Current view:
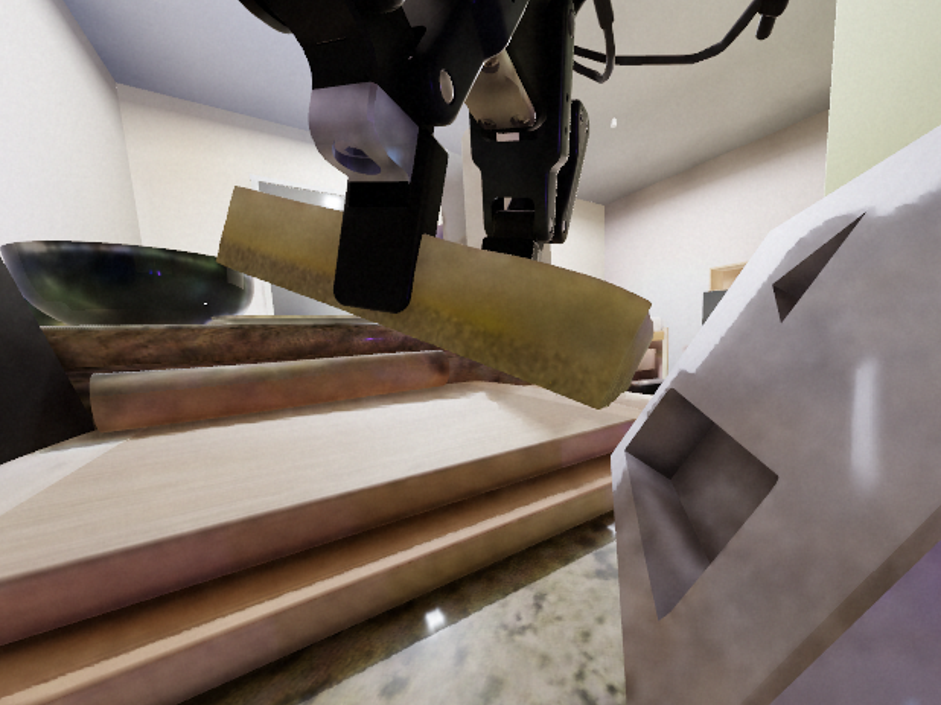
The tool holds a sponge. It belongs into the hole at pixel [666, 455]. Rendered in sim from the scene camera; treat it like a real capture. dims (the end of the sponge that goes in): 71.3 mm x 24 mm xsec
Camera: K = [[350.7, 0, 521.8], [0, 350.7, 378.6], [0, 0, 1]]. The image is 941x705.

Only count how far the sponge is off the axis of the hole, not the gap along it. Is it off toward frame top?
Yes
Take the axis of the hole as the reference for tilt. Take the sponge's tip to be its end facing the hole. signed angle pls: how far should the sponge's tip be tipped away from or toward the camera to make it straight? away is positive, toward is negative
+10.4°
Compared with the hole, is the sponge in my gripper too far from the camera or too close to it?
It's too far from the camera.
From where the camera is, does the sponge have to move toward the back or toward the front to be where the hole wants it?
front
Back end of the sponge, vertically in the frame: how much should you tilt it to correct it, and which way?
12.3°, up
